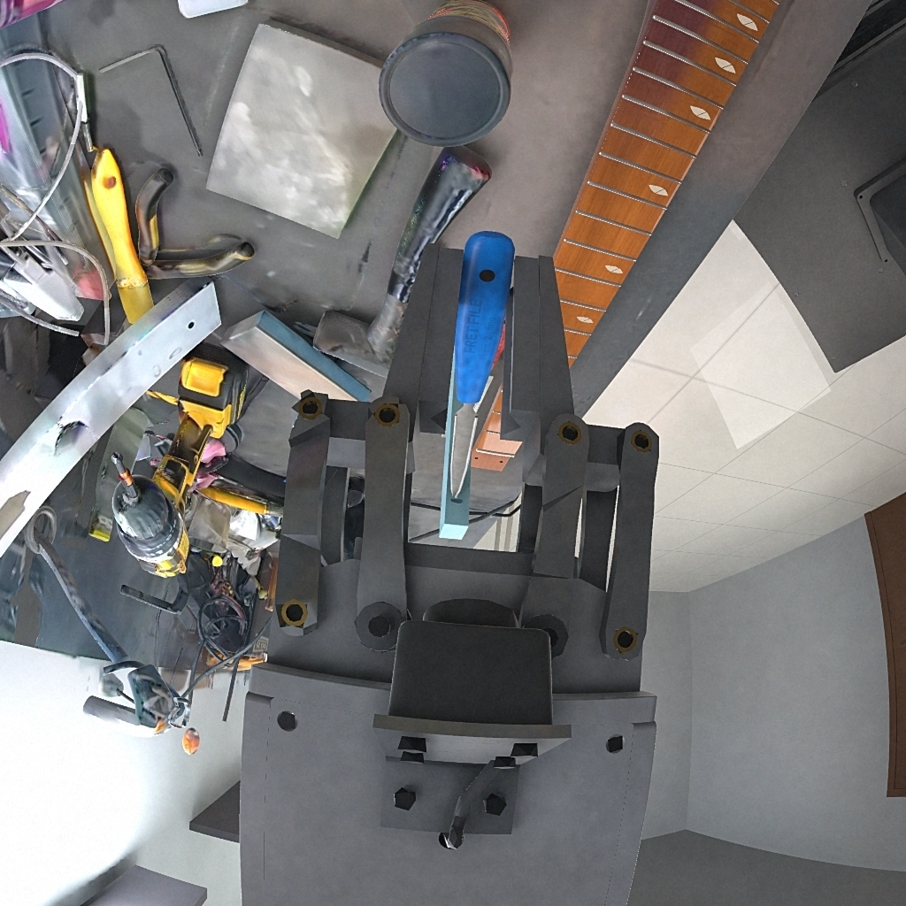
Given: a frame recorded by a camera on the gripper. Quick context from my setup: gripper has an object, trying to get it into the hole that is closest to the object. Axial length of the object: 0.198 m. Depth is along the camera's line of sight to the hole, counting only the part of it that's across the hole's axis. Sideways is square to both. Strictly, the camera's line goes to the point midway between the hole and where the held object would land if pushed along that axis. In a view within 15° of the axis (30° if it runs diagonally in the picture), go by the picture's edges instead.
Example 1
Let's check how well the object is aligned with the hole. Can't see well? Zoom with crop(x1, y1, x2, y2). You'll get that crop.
crop(410, 440, 510, 540)
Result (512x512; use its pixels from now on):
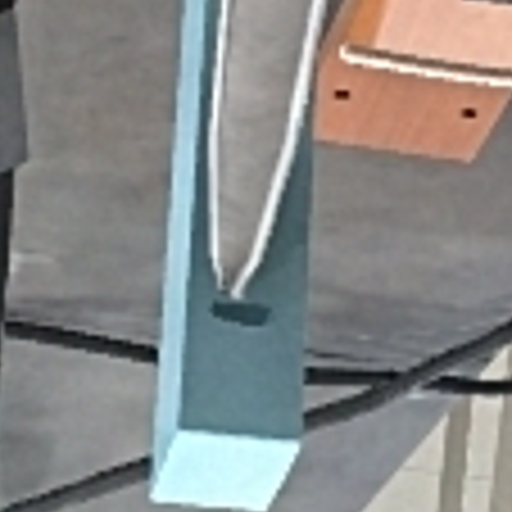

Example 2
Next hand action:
Swing the object's tail end 5.1 degrees to the right, pivoting on its leading end. Shift the object 2.4 mm to the right and 2.0 mm nearer to the camera. Then slide it straight in.
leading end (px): (231, 292)
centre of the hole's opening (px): (243, 314)
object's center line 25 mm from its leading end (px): (243, 209)
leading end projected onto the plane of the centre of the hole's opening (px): (230, 294)
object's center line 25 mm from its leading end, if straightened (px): (262, 212)
